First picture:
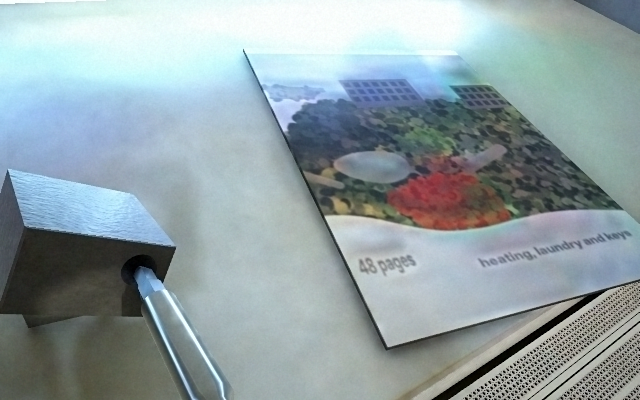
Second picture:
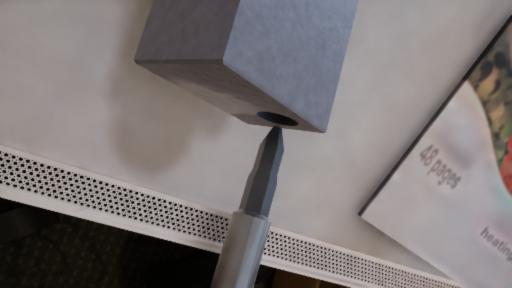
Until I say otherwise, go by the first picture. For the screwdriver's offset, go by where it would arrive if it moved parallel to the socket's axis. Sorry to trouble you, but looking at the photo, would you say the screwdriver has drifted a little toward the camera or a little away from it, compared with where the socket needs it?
toward
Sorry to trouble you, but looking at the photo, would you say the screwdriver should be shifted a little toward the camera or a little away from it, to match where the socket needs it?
away
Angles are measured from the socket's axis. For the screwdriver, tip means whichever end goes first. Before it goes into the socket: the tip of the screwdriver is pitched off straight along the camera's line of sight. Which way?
Away from the lens
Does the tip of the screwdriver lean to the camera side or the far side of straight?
It leans to the far side, by 5.0°.
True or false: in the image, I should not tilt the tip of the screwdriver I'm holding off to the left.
False
